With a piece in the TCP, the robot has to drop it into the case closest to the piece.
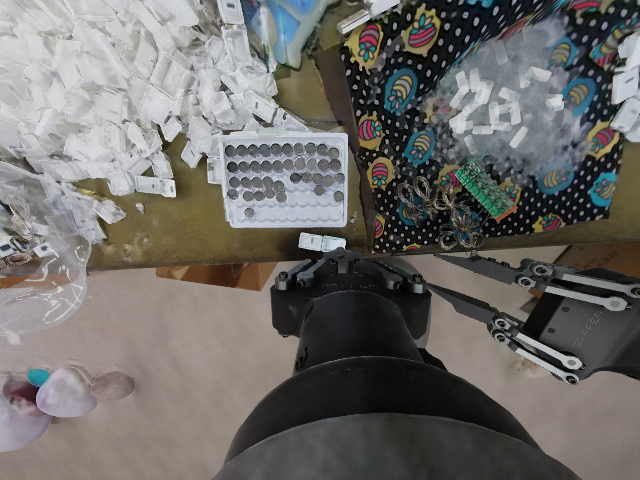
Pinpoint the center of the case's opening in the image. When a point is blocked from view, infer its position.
[333, 246]
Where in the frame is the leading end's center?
[340, 250]
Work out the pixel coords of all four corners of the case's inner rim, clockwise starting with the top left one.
[324, 238], [344, 241], [342, 253], [322, 250]
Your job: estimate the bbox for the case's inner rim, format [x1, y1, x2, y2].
[322, 238, 344, 253]
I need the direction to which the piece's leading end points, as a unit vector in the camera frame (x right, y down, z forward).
[0.05, -0.39, 0.92]
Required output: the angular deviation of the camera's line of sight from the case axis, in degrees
17°
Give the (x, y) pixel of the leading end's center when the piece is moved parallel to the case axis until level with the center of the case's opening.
[339, 247]
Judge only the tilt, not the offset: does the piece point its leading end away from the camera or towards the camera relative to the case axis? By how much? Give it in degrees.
Hard to tell from this view: somewhere between 55° towards and 27° away. A closer look or another angle would help.
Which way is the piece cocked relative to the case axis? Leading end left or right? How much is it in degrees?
Hard to tell from this view: somewhere between 24° left and 58° right. A closer look or another angle would help.
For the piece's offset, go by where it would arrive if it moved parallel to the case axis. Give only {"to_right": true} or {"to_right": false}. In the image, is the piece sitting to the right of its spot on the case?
{"to_right": true}
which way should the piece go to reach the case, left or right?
left
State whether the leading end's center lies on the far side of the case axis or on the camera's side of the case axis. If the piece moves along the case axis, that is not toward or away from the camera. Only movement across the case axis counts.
far side
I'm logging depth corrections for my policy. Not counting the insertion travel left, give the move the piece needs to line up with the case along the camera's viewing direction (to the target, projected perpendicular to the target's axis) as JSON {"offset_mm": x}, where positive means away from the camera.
{"offset_mm": -2.7}
